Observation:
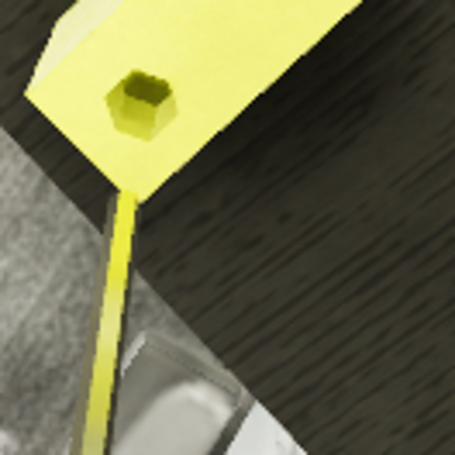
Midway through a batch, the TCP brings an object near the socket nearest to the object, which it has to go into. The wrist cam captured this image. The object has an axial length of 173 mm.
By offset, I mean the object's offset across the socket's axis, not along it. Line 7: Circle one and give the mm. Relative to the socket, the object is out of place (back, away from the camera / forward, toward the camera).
Back, away from the camera, 8.6 mm

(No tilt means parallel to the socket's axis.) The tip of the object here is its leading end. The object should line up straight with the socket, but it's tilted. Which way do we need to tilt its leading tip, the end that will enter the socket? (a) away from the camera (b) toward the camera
a
